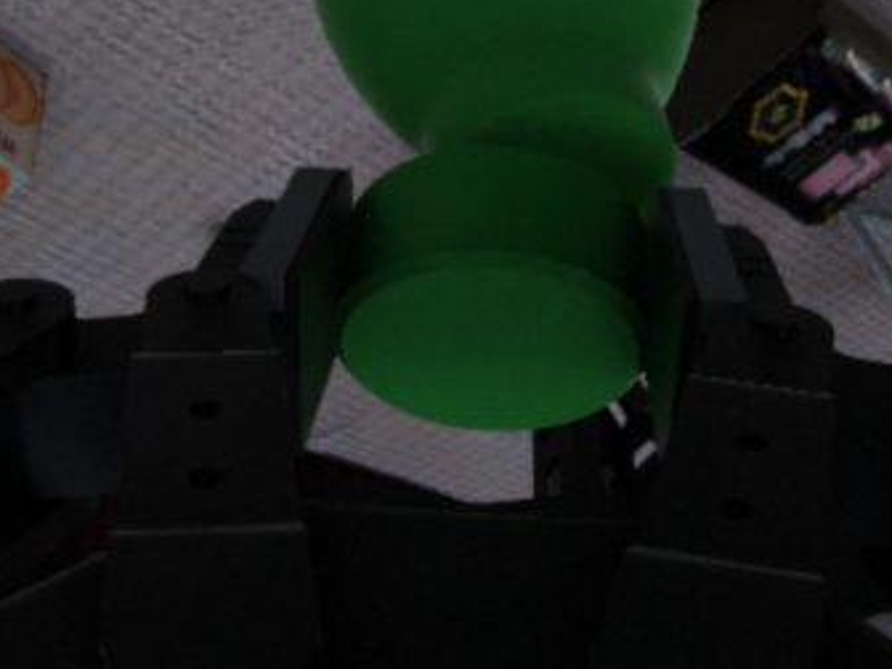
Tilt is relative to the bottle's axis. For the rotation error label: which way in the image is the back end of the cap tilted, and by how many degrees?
Left, 10°
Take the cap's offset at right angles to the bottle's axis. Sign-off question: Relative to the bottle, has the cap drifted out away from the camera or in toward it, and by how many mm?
Out away from the camera, 2.1 mm
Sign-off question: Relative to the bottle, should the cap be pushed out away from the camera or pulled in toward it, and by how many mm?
In toward the camera, 2.1 mm
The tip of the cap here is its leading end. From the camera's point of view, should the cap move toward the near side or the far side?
Toward the near side.
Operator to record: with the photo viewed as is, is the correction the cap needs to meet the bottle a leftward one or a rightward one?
Rightward
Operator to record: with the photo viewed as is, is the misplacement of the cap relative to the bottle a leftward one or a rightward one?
Leftward
